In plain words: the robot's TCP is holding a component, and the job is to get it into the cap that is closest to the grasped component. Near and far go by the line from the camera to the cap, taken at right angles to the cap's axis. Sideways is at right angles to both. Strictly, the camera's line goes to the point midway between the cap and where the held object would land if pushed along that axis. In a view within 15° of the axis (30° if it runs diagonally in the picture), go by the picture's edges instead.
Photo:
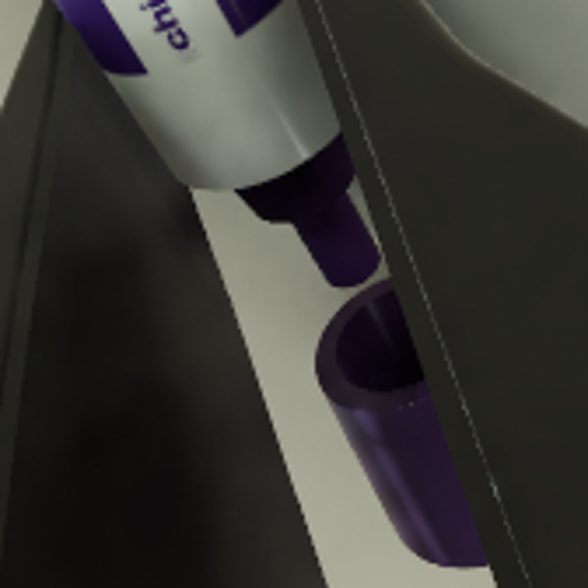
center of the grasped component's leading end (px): (361, 280)
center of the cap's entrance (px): (398, 337)
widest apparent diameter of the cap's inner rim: 135 px
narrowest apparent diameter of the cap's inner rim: 94 px
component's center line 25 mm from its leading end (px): (228, 50)
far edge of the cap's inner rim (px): (375, 297)
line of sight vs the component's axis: 47°
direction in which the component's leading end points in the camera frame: [0.35, 0.64, 0.68]
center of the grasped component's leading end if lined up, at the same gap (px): (378, 301)
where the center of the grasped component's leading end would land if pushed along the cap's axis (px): (381, 315)
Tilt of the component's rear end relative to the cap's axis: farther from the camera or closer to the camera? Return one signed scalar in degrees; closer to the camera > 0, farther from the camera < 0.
+1
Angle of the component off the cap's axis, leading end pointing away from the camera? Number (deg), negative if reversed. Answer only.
+1
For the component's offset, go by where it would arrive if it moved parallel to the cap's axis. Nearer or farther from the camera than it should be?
farther
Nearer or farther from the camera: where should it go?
nearer
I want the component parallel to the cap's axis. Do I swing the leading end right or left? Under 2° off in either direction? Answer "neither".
neither
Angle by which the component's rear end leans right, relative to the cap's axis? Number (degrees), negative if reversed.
-1
